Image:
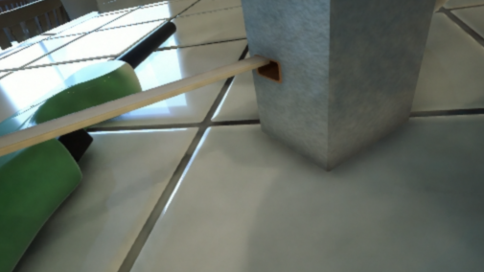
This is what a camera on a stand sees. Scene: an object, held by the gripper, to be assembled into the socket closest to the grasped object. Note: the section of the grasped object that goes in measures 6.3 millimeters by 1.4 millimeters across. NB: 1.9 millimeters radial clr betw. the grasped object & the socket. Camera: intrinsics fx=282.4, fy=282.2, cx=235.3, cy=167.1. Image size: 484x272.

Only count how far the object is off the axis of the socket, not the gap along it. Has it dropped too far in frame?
No
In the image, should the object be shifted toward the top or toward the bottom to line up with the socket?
Toward the bottom
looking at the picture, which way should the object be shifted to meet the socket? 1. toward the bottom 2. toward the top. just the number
1
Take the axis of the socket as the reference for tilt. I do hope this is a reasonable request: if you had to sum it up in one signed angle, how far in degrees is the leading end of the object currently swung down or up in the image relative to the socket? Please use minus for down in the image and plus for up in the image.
-3.7°
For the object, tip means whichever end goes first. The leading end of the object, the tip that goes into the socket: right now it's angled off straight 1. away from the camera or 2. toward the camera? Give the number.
1
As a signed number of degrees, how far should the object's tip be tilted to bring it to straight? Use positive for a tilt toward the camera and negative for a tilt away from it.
+8.7°
